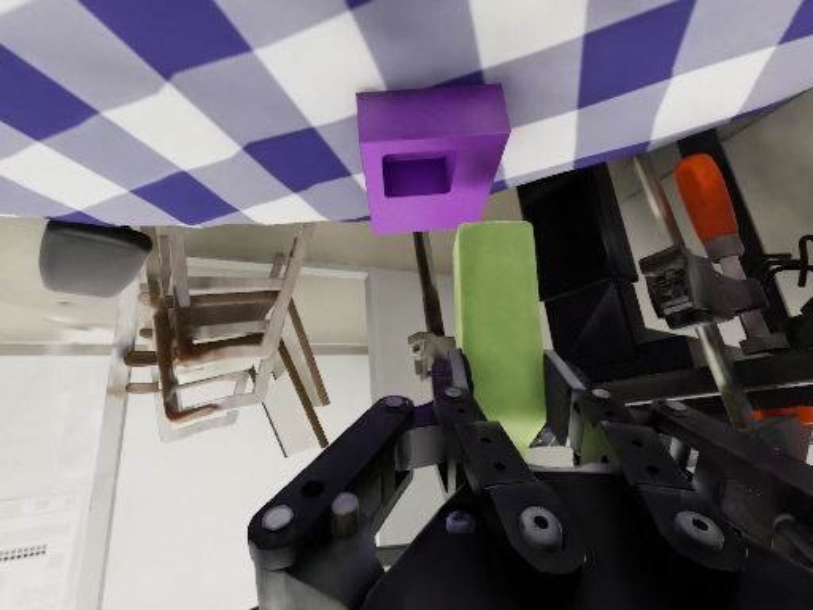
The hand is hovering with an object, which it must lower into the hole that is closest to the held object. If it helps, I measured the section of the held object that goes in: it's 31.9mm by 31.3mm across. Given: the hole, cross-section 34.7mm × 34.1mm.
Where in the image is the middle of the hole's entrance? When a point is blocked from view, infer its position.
(418, 175)
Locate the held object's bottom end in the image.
(489, 233)
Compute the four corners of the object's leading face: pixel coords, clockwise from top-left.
(459, 220), (532, 218), (515, 245), (453, 246)
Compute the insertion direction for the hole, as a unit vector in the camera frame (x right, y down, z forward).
[-0.09, -0.95, 0.31]
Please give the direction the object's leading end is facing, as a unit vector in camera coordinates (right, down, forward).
[-0.01, -0.98, 0.22]
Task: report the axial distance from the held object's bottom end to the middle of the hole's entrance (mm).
34.2
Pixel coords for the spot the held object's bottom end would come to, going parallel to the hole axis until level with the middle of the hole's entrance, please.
(478, 171)
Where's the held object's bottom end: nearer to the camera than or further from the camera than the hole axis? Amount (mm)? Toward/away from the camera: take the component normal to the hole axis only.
5.6 mm further
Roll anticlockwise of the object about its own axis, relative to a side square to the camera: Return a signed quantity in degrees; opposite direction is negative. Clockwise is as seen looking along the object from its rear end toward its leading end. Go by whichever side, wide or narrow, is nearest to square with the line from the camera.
-11
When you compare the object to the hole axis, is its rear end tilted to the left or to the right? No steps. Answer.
Left
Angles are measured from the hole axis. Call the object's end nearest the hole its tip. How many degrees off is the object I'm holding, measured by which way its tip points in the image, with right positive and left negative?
6°
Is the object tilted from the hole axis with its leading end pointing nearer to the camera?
Yes
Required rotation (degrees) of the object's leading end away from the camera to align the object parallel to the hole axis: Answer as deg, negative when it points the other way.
+4
